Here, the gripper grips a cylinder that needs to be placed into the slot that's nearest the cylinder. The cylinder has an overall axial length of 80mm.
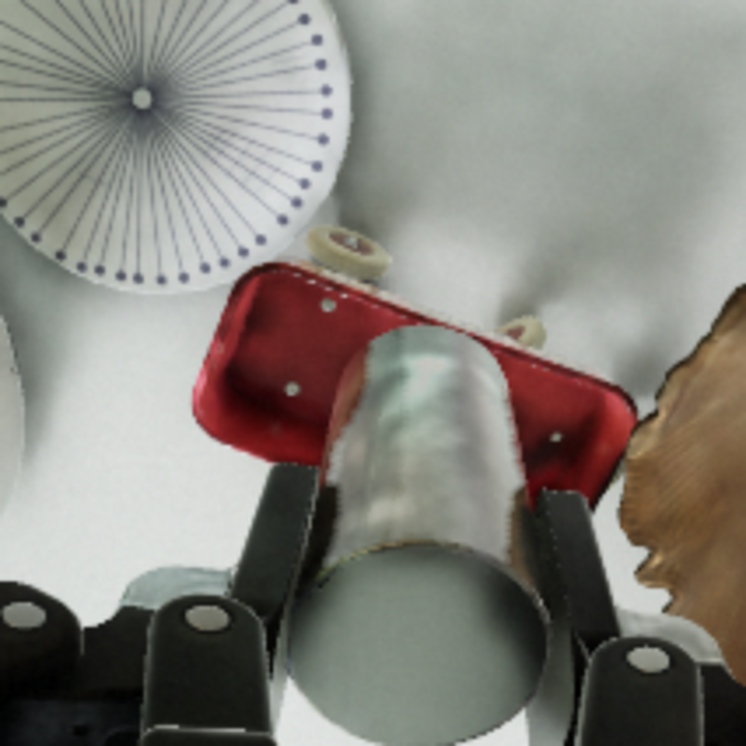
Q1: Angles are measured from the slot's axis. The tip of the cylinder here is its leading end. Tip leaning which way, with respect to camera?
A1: Away from the camera.
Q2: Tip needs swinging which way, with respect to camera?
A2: Toward the camera.
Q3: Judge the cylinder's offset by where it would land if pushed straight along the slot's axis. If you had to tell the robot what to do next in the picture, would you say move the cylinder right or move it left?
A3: I'd say move it left.
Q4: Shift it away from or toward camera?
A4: Away
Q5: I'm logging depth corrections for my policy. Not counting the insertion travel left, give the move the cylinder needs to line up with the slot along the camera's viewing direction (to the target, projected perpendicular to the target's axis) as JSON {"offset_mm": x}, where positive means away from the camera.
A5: {"offset_mm": 22.0}
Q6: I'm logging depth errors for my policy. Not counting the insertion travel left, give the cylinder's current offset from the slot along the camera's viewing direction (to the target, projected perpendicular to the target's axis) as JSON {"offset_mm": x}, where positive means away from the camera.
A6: {"offset_mm": -22.0}
